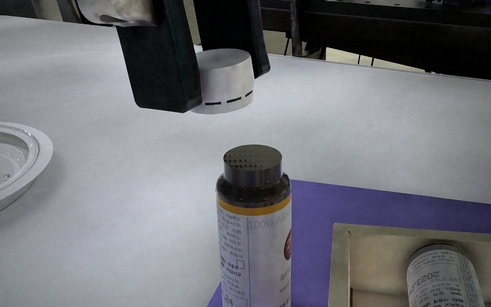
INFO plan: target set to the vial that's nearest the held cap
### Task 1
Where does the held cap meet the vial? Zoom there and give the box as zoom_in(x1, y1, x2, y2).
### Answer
zoom_in(110, 40, 280, 210)
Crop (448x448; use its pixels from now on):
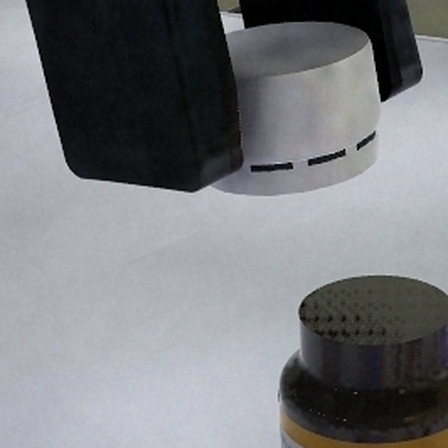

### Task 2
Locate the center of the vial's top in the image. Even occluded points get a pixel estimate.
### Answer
[375, 308]

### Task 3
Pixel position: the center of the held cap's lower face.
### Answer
[290, 162]

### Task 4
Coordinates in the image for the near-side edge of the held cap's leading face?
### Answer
[289, 195]

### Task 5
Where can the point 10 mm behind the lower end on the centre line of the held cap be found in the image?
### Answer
[278, 77]

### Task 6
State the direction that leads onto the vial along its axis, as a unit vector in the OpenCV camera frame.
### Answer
[0.04, 0.90, 0.44]

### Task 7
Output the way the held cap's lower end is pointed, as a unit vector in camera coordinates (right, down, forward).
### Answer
[0.11, 0.90, 0.43]

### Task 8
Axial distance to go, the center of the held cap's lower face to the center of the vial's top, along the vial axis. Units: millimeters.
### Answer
17.3 mm

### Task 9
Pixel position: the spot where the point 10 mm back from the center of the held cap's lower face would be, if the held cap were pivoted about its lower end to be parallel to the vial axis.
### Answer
[285, 77]

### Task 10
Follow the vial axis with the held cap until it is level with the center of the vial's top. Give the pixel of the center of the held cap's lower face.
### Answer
[298, 298]

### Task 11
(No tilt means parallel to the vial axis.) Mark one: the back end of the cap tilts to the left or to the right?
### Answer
left

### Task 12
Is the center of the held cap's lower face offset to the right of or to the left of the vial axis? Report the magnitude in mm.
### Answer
left, 9.1 mm

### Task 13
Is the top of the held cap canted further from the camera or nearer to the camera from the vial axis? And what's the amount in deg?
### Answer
further, 0.8°

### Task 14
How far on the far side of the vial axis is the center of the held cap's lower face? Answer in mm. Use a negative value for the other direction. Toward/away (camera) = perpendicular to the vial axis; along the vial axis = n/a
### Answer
3.5
